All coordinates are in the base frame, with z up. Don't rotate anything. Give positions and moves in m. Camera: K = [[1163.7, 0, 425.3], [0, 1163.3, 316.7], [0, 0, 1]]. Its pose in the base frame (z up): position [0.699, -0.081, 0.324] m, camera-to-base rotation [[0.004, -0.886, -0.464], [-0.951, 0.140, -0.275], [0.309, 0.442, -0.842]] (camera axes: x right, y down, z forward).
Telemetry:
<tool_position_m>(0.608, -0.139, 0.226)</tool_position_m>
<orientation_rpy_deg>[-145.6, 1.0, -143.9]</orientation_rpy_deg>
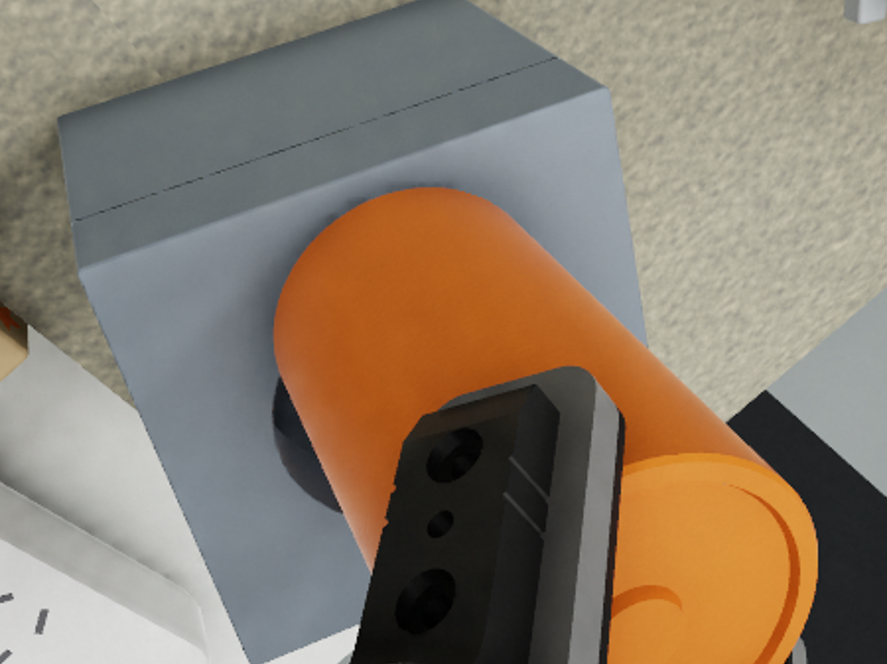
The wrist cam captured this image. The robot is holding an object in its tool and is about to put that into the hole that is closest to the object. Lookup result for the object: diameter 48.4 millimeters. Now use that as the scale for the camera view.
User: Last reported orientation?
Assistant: [-145.6, 1.0, -143.9]
